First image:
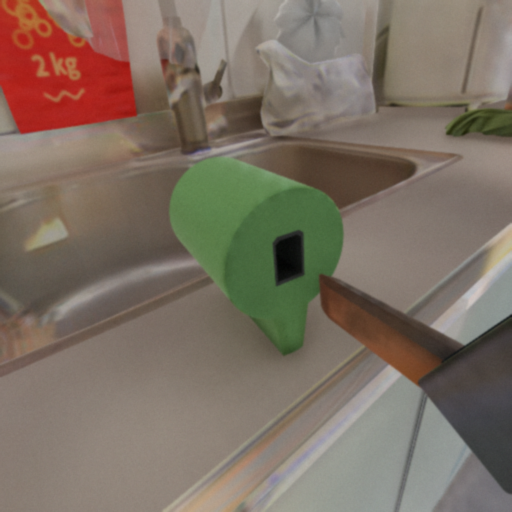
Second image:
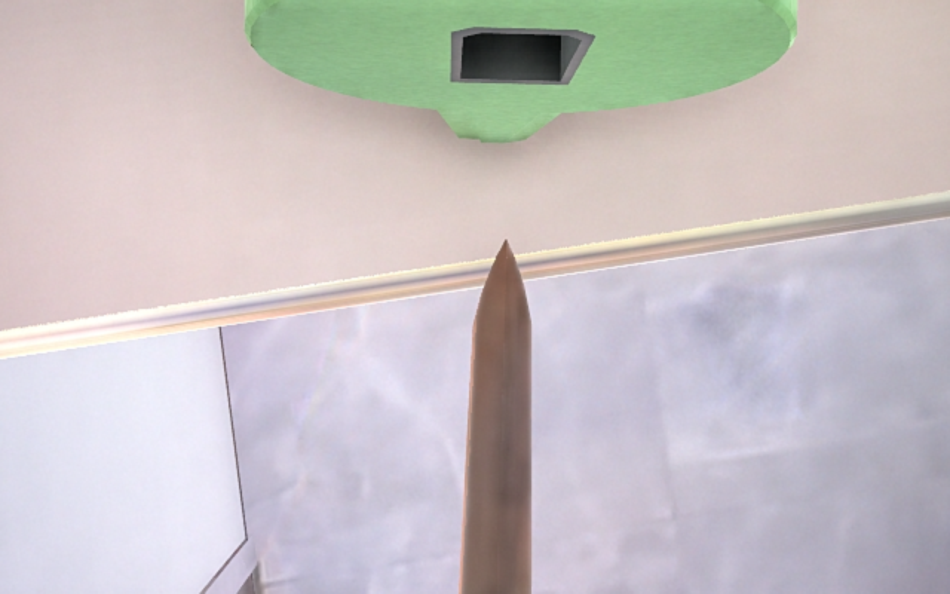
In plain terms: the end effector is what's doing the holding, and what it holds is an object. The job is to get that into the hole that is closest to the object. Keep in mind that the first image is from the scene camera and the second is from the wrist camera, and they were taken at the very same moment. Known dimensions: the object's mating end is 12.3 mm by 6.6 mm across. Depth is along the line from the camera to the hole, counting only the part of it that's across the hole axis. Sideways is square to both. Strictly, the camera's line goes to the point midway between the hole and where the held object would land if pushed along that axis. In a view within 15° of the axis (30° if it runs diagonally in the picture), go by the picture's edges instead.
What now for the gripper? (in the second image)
Tilt the object's back end 6° farther from the camera, pivoting on its leading end. Move the object 0.003 m closer to the camera. Then push it straight in.
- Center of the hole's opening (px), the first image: (289, 258)
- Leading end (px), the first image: (319, 288)
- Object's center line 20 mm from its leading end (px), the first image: (365, 318)
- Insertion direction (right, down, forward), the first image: [-0.48, -0.39, 0.78]
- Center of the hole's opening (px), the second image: (516, 59)
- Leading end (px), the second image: (502, 246)
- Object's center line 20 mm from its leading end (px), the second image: (497, 446)
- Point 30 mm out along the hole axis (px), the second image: (511, 363)
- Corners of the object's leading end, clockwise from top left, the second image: (498, 236), (514, 236), (505, 255), (492, 255)
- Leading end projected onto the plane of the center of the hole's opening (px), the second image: (505, 66)
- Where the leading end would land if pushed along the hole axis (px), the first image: (287, 265)
